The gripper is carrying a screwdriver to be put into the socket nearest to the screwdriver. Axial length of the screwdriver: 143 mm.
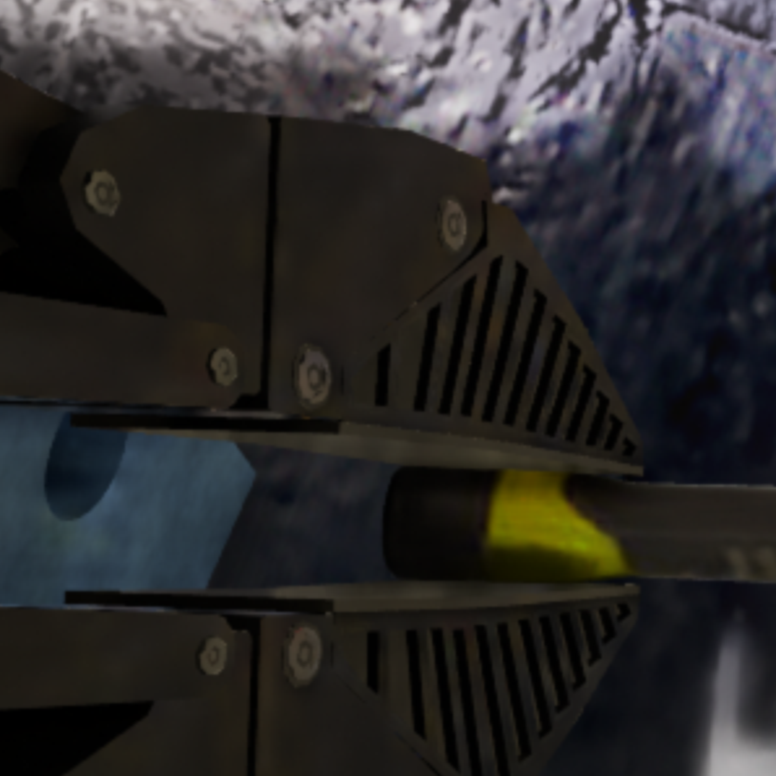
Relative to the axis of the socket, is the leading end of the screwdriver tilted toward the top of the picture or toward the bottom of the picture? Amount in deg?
12° down

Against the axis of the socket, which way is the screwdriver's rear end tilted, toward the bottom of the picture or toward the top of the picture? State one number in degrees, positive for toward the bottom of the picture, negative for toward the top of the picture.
-12

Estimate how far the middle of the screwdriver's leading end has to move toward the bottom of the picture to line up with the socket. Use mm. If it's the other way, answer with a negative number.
0.5

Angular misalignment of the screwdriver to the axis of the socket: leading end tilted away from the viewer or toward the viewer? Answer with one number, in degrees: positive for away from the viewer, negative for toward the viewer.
1

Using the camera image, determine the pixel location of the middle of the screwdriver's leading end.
(399, 521)

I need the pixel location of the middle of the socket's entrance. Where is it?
(87, 449)

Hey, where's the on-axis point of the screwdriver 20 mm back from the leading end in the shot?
(567, 528)

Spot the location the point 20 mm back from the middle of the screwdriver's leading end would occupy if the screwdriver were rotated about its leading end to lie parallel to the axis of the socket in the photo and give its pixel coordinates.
(562, 561)

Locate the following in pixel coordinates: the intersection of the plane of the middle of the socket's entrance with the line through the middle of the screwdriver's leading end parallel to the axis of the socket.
(88, 446)

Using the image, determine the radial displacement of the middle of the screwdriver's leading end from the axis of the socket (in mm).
0.5
